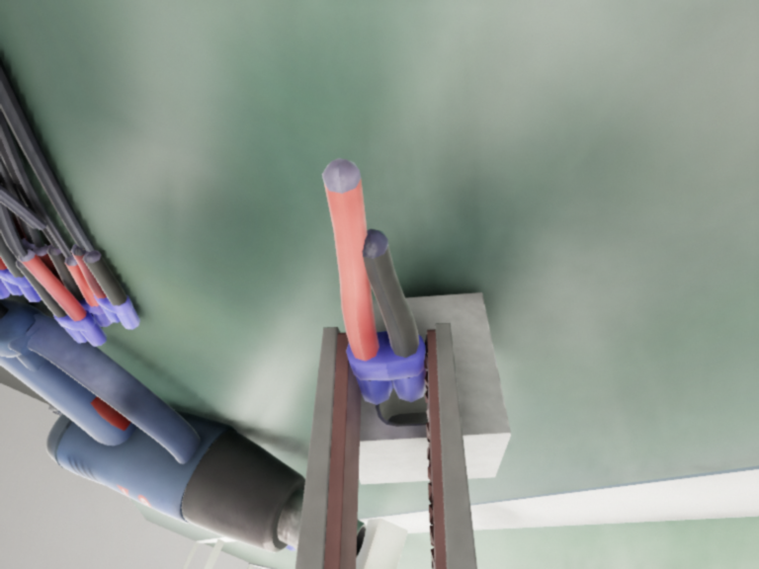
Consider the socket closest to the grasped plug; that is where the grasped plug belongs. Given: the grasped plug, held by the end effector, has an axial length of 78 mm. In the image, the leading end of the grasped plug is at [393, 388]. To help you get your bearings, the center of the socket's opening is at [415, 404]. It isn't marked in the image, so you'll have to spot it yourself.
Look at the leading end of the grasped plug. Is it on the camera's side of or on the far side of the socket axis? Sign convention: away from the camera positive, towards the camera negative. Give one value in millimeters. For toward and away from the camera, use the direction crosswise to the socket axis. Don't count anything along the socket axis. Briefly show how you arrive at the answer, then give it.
Leading end at [393, 388], socket at [415, 404]
Gap along the axis ≈ 1.3 mm
Pushed straight in, it lands at [393, 391]
Its miss has a component of 15.2 px away from the camera
Scale that way ≈ 3.47 px/mm
Offset = 15.2 / 3.47 = 4.4 mm
Final answer: 4.4
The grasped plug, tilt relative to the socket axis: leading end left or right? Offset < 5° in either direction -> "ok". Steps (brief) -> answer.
Leading end at [393, 388]
50 mm back along its center line: [371, 281]
If it were straight, that would be at [378, 271]
The difference has a component of 7.0 px left
At about 5.37 px/mm, that's 7.0 / 5.37 = 1.3 mm
Its tail end leans asin(1.3 / 50) = 1° that way, so its leading end points right
Final answer: ok
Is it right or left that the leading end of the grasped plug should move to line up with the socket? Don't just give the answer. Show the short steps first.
Leading end at [393, 388], socket at [415, 404]
Gap along the axis ≈ 1.3 mm
Pushed straight in, it lands at [393, 391]
Its miss has a component of 20.8 px left
Scale that way ≈ 3.72 px/mm
Offset = 20.8 / 3.72 = 5.6 mm
Final answer: right
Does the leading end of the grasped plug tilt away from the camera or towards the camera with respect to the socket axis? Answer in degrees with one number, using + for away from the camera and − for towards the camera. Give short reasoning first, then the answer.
Leading end at [393, 388]
50 mm back along its center line: [371, 281]
If it were straight, that would be at [378, 271]
The difference has a component of 9.7 px towards the camera
At about 4.16 px/mm, that's 9.7 / 4.16 = 2.3 mm
Its tail end leans asin(2.3 / 50) = 3° that way, so its leading end points away from the camera
Final answer: 3
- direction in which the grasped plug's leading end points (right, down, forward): [0.10, 0.57, 0.81]
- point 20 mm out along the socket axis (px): [414, 368]
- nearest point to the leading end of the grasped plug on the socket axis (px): [415, 402]
